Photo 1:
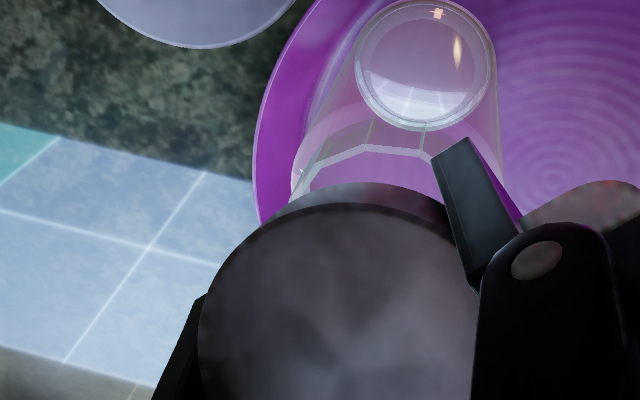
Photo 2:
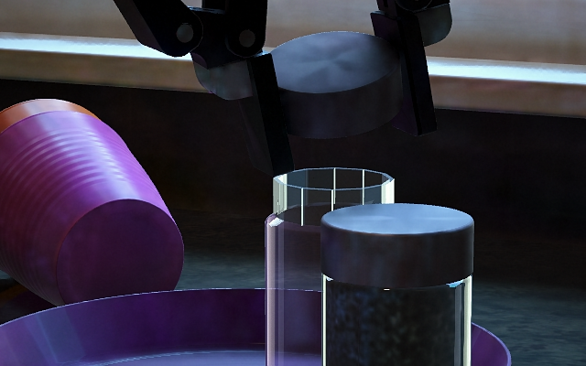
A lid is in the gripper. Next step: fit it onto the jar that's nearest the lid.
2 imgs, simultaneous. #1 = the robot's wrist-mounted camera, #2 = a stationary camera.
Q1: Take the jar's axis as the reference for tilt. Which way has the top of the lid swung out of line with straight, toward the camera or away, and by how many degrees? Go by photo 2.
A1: Toward the camera, 19°

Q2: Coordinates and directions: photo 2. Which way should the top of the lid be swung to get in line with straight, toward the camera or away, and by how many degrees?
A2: Away from the camera, 19°

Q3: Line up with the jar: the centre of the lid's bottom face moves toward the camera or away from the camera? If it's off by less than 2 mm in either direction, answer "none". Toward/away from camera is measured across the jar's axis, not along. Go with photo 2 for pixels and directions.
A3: none

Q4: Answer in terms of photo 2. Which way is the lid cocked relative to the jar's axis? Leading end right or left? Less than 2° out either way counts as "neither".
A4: right
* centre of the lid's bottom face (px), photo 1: (367, 320)
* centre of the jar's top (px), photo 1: (384, 235)
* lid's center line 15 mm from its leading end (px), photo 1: (352, 366)
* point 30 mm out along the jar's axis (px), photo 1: (358, 354)
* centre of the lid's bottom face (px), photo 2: (333, 105)
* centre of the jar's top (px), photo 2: (333, 178)
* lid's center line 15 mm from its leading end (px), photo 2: (329, 61)
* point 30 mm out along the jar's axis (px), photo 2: (333, 82)
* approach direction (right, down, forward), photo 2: [0.00, 0.98, 0.19]
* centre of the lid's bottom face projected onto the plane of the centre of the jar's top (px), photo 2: (333, 178)
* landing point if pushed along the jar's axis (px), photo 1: (385, 235)

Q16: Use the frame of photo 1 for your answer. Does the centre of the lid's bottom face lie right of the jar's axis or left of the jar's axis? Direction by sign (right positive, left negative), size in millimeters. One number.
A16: 0
